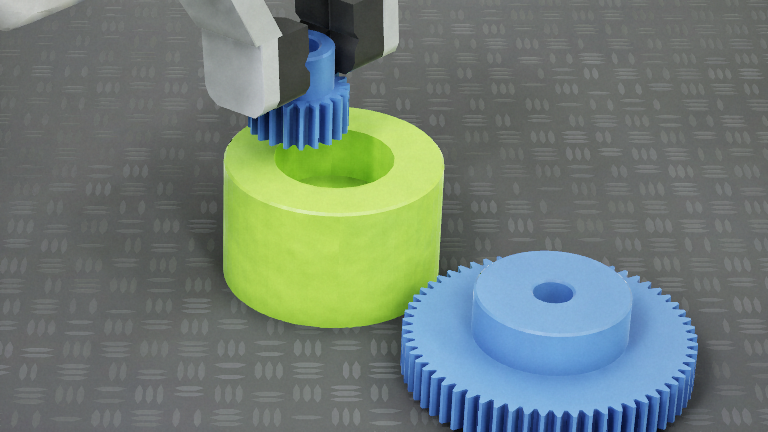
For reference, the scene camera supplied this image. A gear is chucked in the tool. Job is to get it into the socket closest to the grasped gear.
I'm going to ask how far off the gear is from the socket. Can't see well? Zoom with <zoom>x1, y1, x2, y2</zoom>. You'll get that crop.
<zoom>110, 0, 480, 370</zoom>
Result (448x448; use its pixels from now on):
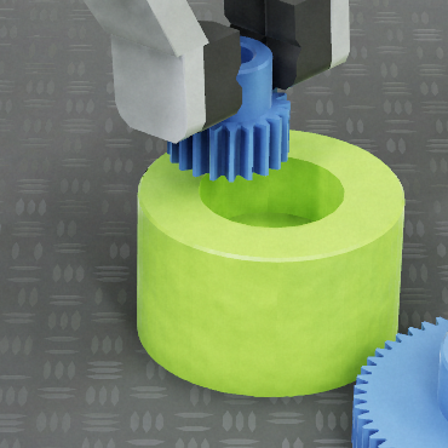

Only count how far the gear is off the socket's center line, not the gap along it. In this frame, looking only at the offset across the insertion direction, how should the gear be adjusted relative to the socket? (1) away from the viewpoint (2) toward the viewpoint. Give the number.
2
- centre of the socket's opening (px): (271, 191)
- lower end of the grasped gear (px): (228, 152)
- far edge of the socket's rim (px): (272, 155)
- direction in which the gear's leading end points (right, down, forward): [-0.03, 0.86, 0.50]
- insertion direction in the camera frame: [-0.04, 0.86, 0.51]
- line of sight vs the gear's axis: 62°
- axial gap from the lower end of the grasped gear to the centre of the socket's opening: 6.4 mm
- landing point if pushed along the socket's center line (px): (227, 183)
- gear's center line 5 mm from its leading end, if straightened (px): (228, 128)
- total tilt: 1°
